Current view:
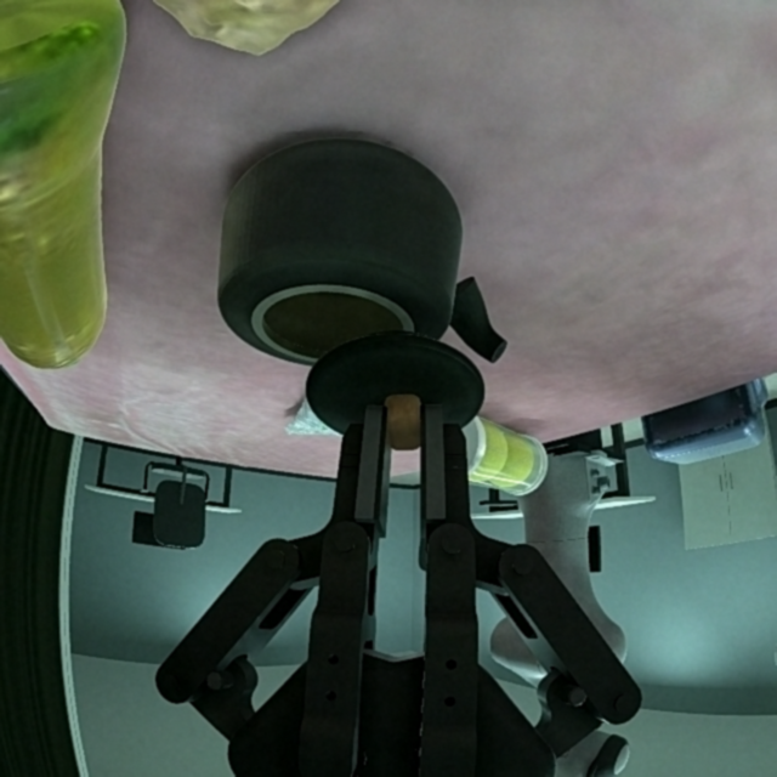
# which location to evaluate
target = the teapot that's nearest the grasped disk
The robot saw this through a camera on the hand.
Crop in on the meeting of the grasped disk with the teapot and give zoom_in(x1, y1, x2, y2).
zoom_in(120, 140, 590, 610)
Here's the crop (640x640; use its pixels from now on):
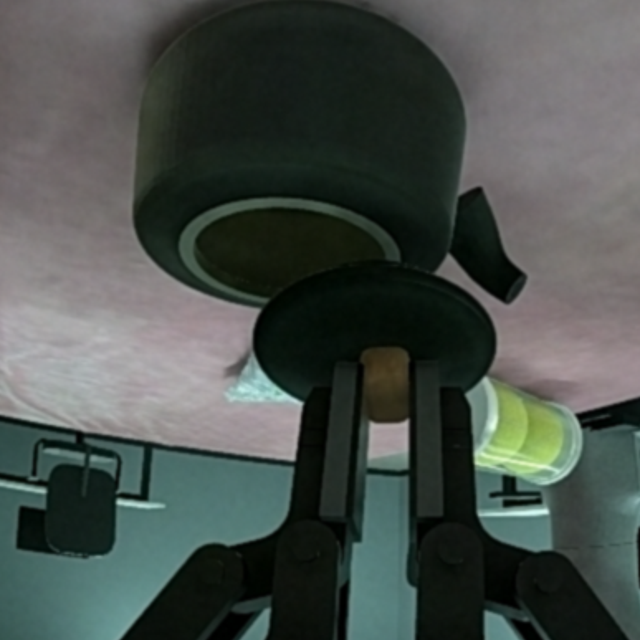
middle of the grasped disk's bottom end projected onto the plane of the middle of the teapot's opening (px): (375, 273)
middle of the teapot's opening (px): (288, 262)
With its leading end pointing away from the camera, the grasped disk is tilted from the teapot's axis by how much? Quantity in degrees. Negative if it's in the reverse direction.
17
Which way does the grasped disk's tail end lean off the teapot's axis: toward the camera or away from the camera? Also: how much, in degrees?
17° toward
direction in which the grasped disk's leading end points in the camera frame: [0.02, -0.80, 0.61]
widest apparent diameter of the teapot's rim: 193 px
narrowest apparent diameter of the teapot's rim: 92 px
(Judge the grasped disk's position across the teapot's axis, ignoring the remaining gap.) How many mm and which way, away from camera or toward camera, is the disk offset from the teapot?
4.0 mm away from the camera.
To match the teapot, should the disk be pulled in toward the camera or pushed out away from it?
Pulled in
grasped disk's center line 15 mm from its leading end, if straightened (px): (374, 372)
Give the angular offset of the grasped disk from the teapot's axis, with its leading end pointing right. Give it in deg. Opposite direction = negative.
2
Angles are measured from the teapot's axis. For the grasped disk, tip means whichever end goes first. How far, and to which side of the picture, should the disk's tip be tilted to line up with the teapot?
2° to the left
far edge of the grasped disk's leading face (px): (367, 362)
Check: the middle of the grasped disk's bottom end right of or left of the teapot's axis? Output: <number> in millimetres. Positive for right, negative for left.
23.1
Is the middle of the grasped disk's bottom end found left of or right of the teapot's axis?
right
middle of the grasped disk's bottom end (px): (375, 316)
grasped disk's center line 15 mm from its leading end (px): (374, 364)
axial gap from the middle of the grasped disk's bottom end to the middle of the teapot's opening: 12.7 mm
